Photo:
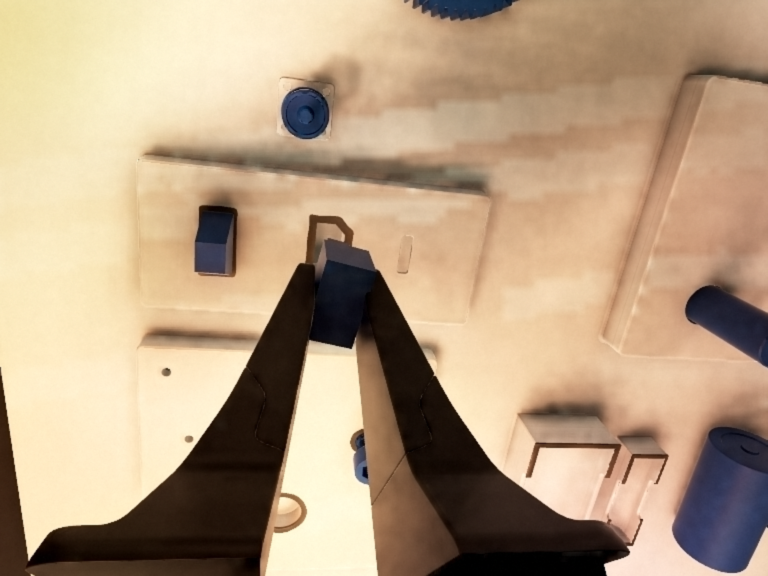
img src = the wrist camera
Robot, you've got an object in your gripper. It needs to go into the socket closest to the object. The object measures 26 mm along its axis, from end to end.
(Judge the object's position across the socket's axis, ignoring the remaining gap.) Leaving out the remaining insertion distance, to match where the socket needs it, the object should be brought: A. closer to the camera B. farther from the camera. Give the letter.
B
